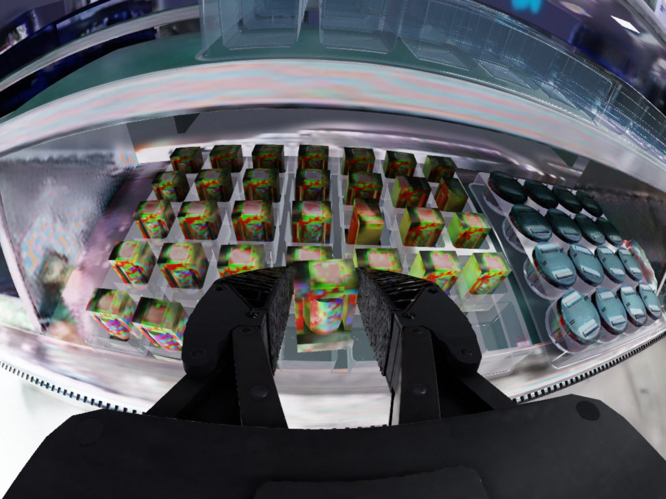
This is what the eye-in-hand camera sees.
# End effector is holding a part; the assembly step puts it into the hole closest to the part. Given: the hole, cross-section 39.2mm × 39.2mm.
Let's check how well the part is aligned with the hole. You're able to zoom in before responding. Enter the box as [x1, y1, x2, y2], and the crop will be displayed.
[240, 210, 400, 370]
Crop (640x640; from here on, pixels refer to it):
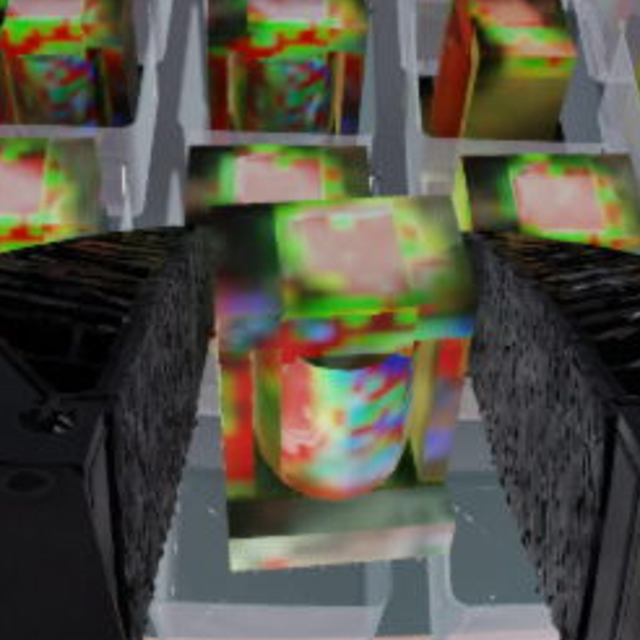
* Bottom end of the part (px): [326, 484]
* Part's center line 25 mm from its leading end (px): [331, 387]
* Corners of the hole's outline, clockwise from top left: [150, 376], [387, 383], [395, 607], [132, 600]
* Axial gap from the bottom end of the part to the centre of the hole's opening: 3.8 mm
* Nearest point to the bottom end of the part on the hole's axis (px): [266, 478]
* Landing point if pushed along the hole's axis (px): [325, 493]

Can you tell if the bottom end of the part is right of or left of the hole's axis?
Right

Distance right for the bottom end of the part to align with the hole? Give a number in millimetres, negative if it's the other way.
-9.5

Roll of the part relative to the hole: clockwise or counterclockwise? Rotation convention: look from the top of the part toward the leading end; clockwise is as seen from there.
Counterclockwise

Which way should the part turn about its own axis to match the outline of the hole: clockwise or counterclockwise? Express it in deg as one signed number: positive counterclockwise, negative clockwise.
-6

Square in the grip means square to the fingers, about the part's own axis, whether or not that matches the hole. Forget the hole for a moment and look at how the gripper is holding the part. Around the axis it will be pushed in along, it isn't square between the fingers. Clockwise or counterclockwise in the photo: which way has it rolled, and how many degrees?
counterclockwise, 6 degrees

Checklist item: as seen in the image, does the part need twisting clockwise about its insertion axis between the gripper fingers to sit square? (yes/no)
Yes

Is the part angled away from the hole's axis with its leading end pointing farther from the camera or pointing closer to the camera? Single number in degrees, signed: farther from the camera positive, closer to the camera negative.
-9

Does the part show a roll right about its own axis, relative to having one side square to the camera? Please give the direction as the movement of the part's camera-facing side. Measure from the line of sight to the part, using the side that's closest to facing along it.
Yes
